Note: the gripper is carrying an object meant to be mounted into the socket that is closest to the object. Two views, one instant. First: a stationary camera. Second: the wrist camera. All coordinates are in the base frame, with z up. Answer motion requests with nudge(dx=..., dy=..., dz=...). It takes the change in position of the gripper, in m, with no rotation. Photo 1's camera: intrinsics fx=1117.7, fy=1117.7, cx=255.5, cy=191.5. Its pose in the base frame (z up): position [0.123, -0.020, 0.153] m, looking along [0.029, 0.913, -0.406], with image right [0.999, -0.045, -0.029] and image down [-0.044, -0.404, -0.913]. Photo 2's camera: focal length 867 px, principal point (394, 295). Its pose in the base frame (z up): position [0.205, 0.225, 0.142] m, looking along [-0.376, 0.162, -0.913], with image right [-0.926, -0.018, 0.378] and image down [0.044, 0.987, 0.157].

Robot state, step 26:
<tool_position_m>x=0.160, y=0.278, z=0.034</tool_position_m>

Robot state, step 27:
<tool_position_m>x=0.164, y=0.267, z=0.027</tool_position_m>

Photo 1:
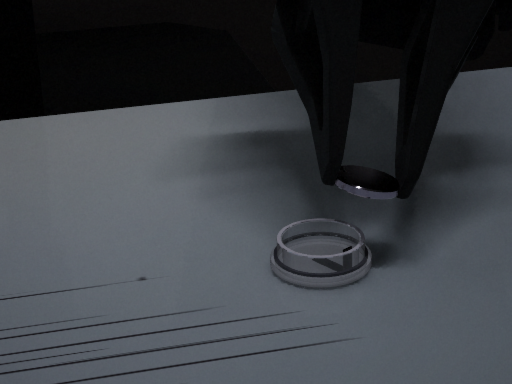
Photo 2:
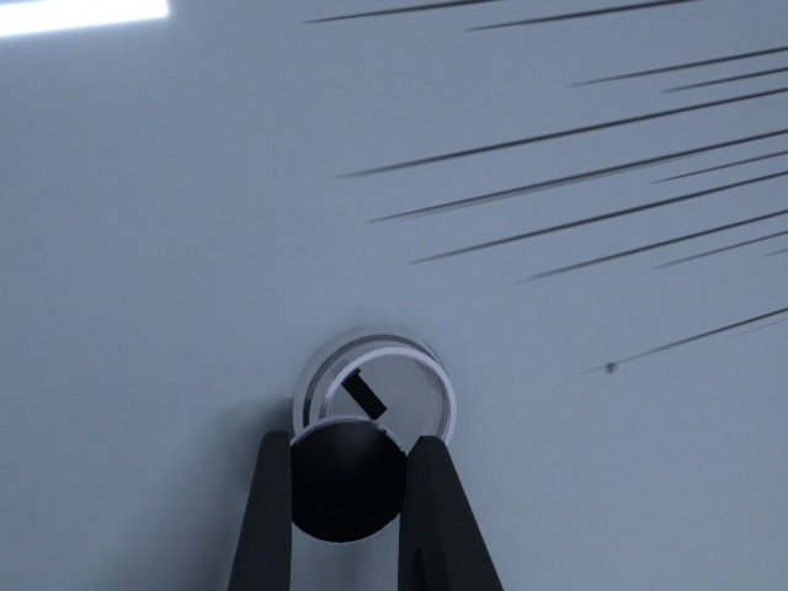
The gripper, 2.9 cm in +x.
nudge(dx=0.029, dy=0.000, dz=0.000)
